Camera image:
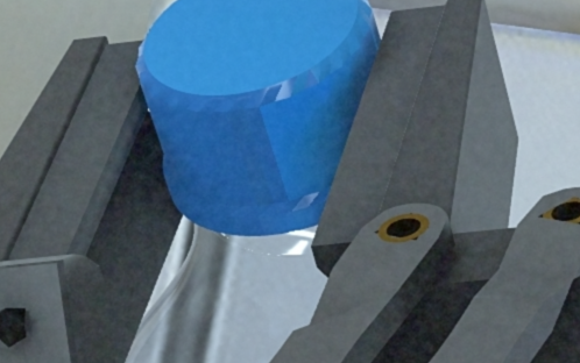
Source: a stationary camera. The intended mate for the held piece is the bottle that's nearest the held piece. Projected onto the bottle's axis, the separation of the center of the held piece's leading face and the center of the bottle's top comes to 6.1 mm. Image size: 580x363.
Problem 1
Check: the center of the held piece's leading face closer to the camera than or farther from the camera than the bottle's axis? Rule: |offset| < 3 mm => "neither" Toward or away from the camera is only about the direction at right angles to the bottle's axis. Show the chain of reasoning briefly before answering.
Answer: Bottom at (290, 156), bottle at (293, 191)
Gap along the axis ≈ 6.1 mm
Pushed straight on, it lands at (290, 193)
Its miss has a component of 2.4 px closer to the camera
Scale that way ≈ 4.76 px/mm
Offset = 2.4 / 4.76 = 0.5 mm
=> neither
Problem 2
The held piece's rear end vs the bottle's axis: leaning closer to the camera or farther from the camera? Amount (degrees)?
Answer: Farther, 1°
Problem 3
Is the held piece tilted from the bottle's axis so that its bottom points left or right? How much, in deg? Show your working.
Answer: Bottom at (290, 156)
20 mm back along its center line: (251, 33)
If it were straight, that would be at (292, 32)
The difference has a component of 40.3 px left
At about 7.88 px/mm, that's 40.3 / 7.88 = 5.1 mm
Its rear end leans asin(5.1 / 20) = 15° that way, so its bottom points right
=> Right, 15°
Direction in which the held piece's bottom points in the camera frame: [0.24, 0.80, 0.55]
